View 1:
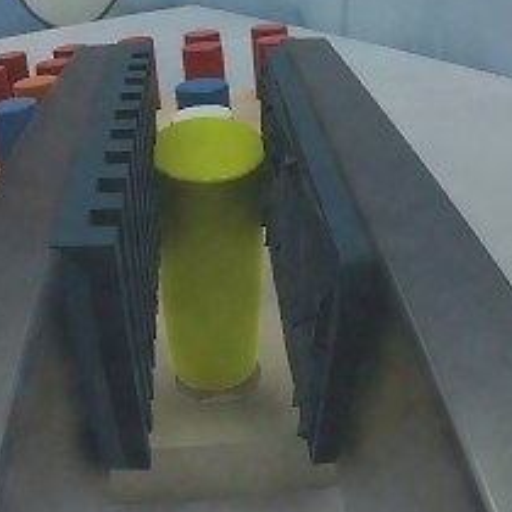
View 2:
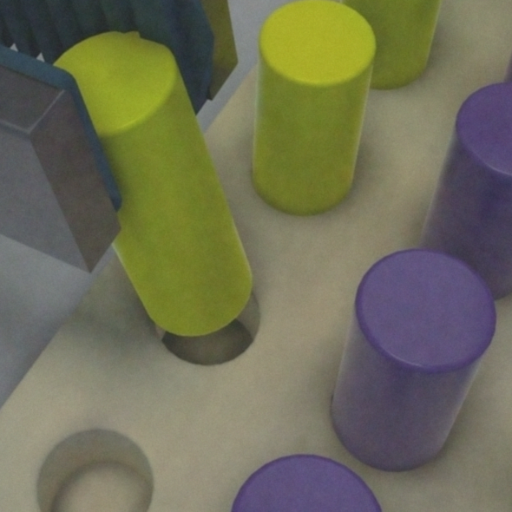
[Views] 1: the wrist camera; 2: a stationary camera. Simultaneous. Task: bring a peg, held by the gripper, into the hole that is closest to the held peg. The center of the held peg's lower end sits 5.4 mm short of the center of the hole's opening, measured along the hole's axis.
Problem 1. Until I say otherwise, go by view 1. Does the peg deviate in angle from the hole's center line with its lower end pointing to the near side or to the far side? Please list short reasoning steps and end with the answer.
If it were straight, the peg would be seen about 50° from end-on
It's seen about 38° from end-on
Its upper end leans 50 - 38 = 12° to the near side, so its lower end points to the far side
Answer: far side
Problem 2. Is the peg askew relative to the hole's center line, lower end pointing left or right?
left
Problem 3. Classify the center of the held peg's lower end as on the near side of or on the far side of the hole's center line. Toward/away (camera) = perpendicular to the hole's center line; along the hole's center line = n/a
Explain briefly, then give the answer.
View 1: lower end at (213, 355), hole at (218, 373)
View 2: lower end at (198, 288), hole at (207, 315)
Let g be the gap along the axis, d the offset away from view 1's camera, and s the offset to the right in view 1
s ≈ -0.4 mm
In view 1 it looks 3.0 mm out along the axis: 0.74 g + 0.67 d = 3.0
In view 2 it looks -1.1 mm across the axis (right is positive): 0.88 d - 0.48 s = -1.1
Solving: g = 5.4 mm, d = -1.5 mm
Answer: near side
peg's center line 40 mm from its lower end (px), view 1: (206, 147)
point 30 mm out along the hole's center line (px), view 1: (199, 217)
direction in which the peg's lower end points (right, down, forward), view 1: [0.01, 0.86, 0.51]
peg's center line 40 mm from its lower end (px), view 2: (106, 81)
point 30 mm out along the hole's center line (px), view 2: (205, 187)
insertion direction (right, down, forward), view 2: [0.03, 0.58, 0.81]
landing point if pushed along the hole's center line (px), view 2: (198, 308)
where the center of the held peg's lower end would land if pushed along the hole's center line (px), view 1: (216, 379)
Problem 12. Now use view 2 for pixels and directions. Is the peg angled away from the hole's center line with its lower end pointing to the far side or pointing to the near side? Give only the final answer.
near side
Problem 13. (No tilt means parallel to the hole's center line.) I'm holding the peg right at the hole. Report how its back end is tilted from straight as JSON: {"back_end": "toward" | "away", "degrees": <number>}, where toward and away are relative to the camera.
{"back_end": "away", "degrees": 3}
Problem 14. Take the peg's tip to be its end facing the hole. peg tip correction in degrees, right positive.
-12
